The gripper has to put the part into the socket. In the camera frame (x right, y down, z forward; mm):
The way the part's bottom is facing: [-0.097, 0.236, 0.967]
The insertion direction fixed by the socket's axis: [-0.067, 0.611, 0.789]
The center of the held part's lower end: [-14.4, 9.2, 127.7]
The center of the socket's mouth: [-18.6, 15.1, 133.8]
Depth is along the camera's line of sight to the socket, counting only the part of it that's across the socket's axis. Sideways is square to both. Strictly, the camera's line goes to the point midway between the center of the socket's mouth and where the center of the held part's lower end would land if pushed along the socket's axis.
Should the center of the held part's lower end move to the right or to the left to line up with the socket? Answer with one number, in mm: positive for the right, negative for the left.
-3.7
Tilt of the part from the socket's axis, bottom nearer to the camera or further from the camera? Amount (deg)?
Further, 24 degrees
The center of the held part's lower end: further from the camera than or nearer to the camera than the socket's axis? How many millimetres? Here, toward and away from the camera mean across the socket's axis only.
Further, 0.5 mm
